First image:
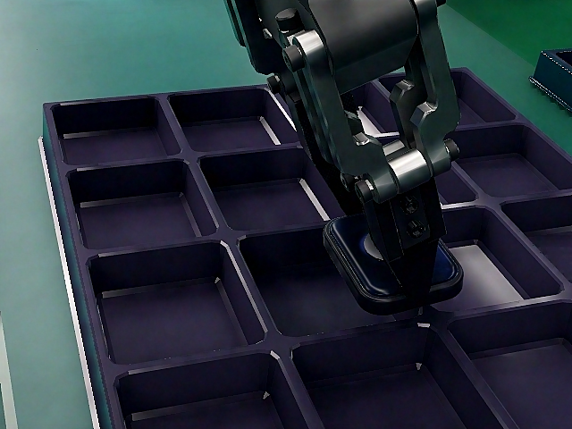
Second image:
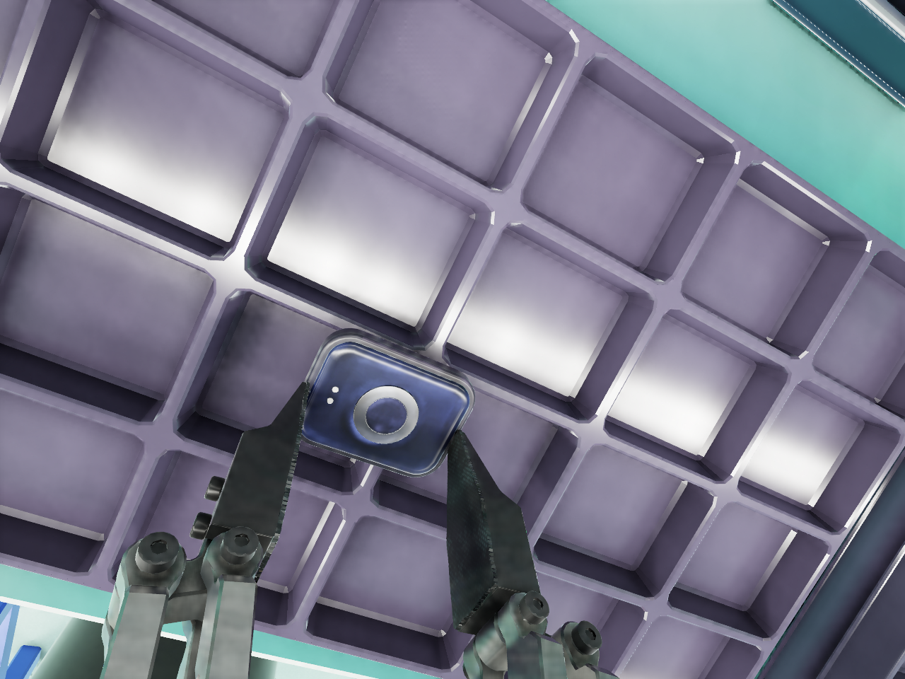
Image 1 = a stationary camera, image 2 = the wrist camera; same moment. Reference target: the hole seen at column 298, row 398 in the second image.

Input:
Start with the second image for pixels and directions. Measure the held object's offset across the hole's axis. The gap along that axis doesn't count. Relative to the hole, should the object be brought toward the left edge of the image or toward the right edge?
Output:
It should be brought toward the left edge.
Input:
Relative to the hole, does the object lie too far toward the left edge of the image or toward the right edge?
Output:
It lies too far toward the right edge.
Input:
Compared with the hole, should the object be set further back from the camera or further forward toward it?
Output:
Further back
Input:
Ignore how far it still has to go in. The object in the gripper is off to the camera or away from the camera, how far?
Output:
To the camera, 6.0 mm.
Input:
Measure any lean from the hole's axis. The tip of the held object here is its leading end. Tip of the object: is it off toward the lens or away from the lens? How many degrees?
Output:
Toward the lens, 7°
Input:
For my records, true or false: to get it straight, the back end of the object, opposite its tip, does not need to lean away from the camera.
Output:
True
